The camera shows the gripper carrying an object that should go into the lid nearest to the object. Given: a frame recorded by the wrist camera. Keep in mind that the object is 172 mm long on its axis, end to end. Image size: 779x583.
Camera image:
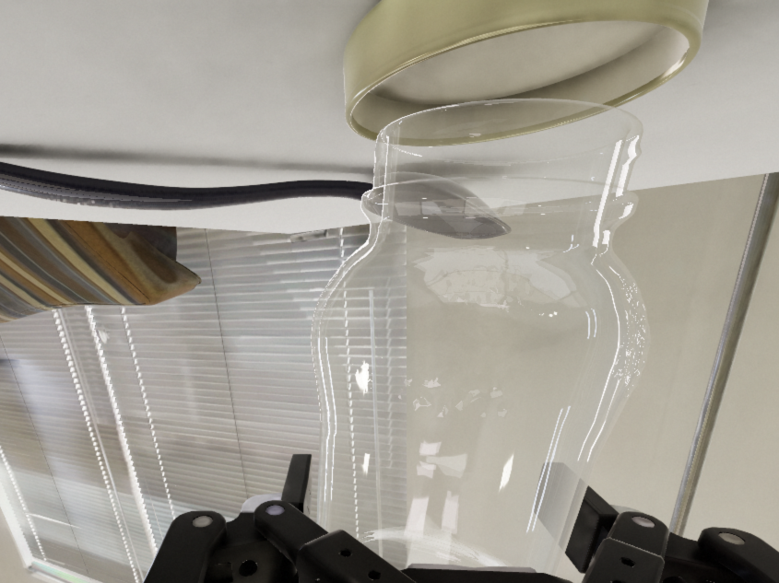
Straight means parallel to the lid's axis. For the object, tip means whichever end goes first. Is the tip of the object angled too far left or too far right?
Too far right

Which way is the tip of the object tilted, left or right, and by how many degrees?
Right, 7 degrees

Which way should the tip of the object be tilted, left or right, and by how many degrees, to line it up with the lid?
Left, 7 degrees

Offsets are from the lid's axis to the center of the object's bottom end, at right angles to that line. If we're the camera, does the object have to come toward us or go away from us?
toward us

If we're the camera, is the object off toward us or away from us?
away from us

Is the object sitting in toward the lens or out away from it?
out
